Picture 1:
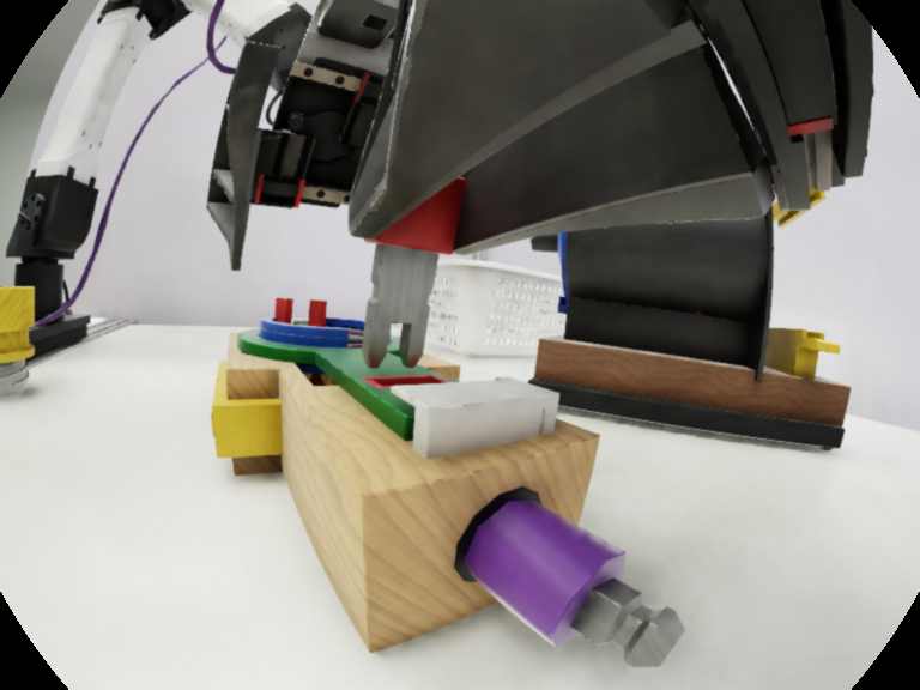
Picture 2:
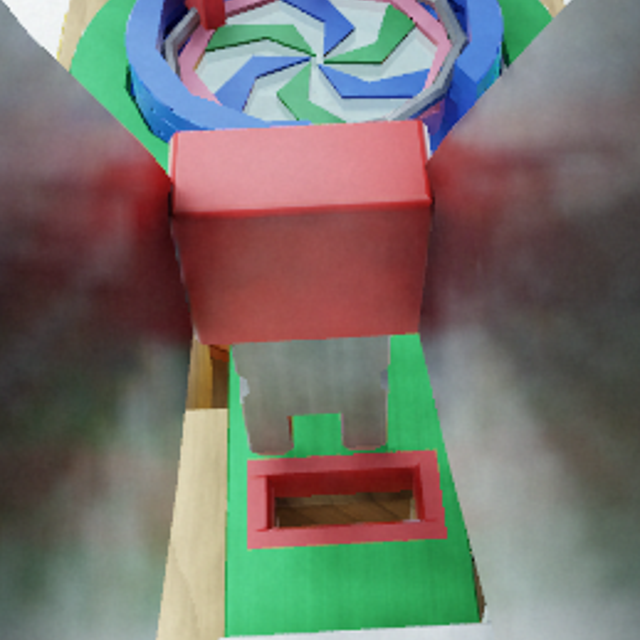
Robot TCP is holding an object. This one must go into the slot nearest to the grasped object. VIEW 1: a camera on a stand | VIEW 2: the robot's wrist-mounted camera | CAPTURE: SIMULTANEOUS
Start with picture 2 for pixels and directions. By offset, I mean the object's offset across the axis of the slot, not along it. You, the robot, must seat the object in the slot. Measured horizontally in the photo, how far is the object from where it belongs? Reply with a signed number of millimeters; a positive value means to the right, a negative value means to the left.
-2.7 mm
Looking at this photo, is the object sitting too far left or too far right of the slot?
It's sitting too far left.
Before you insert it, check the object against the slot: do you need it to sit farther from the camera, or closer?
Closer
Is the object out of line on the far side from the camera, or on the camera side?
On the far side from the camera, 6.0 mm.
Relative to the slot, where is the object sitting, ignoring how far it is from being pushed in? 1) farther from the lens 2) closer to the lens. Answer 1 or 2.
1
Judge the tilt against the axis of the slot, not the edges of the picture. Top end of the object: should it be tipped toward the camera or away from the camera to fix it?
away
